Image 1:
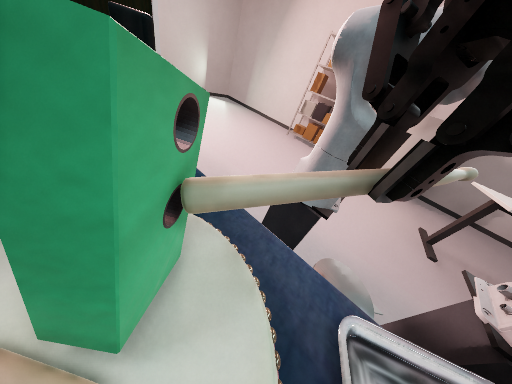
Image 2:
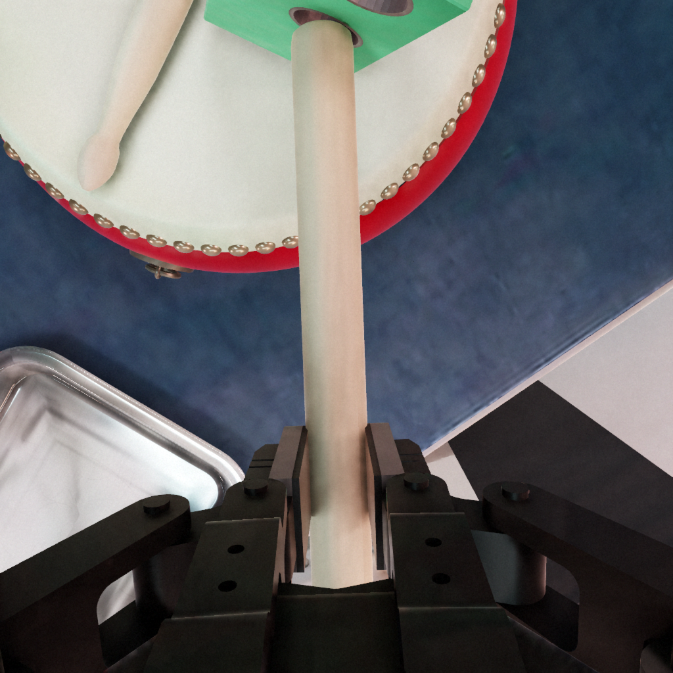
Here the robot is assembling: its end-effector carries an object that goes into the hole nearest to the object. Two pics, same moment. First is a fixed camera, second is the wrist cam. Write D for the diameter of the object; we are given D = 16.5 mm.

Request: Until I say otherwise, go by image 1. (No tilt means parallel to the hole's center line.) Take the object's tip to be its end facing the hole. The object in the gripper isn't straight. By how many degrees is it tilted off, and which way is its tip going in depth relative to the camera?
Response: 8°, tip toward the camera
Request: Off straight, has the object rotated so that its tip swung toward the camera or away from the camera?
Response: Toward the camera
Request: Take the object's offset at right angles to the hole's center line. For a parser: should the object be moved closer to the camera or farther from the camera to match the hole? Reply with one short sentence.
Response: It should be moved farther from the camera.
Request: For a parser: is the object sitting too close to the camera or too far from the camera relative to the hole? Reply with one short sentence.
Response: It is too close to the camera.
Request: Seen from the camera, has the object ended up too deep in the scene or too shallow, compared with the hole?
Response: Too shallow
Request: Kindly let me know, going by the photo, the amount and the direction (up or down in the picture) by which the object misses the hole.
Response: Up, 4.7 mm
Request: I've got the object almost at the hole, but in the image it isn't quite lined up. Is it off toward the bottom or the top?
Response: top
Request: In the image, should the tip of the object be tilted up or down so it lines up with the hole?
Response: up
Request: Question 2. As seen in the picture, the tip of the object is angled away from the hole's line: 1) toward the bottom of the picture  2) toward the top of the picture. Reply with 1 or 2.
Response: 1
